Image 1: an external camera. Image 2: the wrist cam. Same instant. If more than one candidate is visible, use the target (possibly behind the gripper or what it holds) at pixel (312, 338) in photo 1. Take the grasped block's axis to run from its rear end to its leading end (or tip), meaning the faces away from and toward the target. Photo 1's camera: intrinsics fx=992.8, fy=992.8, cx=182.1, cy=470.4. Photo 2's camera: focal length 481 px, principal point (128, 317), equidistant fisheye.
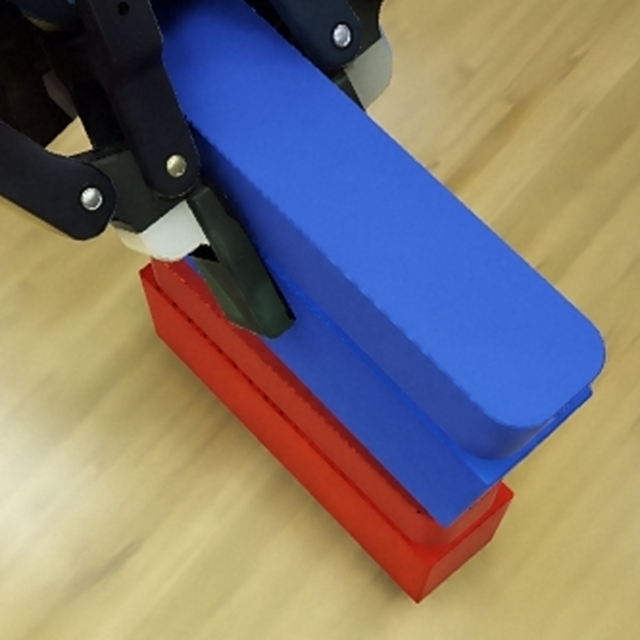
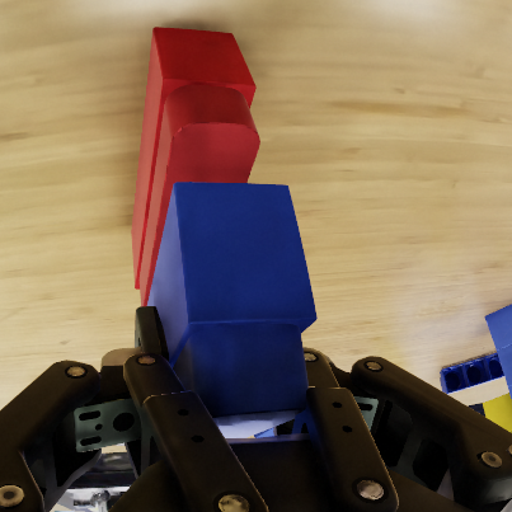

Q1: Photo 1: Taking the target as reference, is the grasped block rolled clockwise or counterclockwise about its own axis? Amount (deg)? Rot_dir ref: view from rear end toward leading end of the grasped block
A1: Counterclockwise, 1°

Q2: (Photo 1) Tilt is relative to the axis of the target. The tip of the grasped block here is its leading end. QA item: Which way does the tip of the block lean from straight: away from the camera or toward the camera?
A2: The tip leans 6° away from the camera.

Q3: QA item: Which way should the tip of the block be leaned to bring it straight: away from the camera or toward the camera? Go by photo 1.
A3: The tip should be leaned 6° toward the camera.

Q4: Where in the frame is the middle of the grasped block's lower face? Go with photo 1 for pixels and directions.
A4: (311, 307)

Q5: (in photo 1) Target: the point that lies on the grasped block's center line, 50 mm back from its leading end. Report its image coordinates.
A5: (337, 200)

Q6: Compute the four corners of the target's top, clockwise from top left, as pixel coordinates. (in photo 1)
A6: (131, 232), (208, 175), (524, 463), (439, 536)

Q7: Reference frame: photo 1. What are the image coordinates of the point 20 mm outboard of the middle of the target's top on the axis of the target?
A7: (312, 298)

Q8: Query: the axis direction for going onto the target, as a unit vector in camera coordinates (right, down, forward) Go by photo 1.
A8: [0.12, 0.38, 0.92]

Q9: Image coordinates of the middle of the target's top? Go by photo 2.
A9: (189, 248)

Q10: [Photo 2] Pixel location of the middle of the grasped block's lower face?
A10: (193, 282)

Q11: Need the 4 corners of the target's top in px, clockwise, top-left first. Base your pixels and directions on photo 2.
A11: (173, 120), (268, 127), (196, 322), (139, 323)

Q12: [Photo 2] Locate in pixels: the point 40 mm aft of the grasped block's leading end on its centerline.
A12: (204, 388)

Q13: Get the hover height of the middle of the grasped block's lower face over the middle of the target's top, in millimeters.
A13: 16.1 mm

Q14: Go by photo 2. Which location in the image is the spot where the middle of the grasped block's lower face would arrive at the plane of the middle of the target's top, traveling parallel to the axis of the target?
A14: (188, 248)

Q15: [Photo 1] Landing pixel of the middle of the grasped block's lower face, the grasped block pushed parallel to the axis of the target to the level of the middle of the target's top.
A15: (311, 339)
